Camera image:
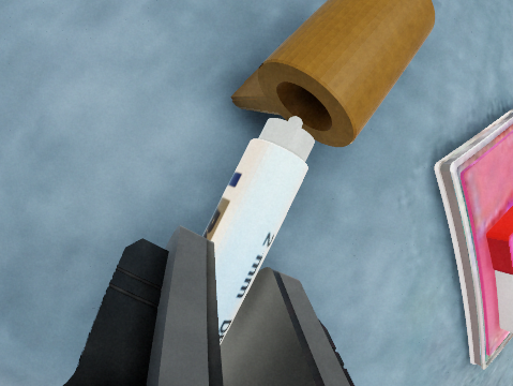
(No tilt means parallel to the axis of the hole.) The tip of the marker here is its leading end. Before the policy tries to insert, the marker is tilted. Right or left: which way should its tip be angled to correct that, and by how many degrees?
Right, 13 degrees
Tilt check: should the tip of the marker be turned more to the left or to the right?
right
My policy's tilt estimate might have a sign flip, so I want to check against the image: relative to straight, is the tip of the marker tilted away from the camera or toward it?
The tip is tilted toward the camera.
